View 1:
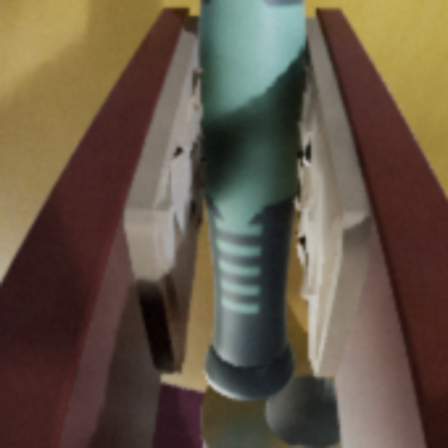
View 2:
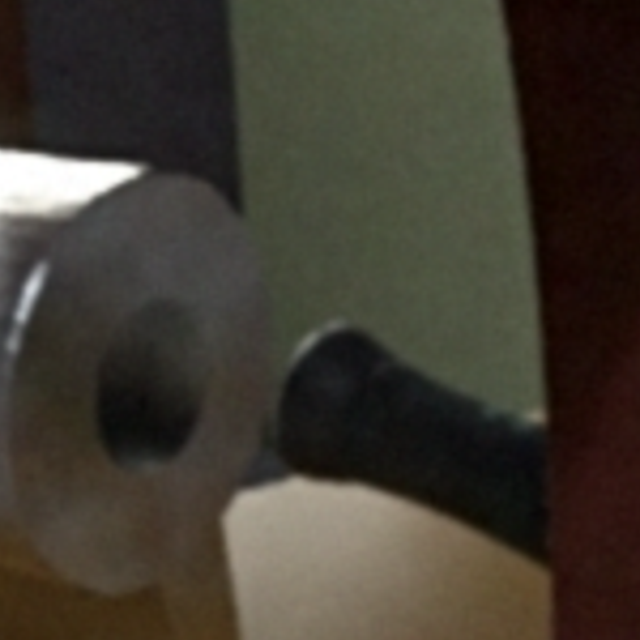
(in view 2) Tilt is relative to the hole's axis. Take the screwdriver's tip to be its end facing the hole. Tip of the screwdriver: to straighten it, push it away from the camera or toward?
Away
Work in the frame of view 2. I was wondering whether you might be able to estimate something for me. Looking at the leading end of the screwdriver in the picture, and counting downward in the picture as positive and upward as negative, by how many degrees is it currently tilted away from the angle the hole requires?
-8°
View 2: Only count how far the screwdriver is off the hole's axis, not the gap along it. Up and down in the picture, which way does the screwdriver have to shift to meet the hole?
Down
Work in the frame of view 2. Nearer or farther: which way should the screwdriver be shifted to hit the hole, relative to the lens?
Nearer
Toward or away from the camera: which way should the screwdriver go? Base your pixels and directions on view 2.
Toward the camera
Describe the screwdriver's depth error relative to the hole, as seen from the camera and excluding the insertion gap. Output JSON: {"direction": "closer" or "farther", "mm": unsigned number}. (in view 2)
{"direction": "farther", "mm": 11}
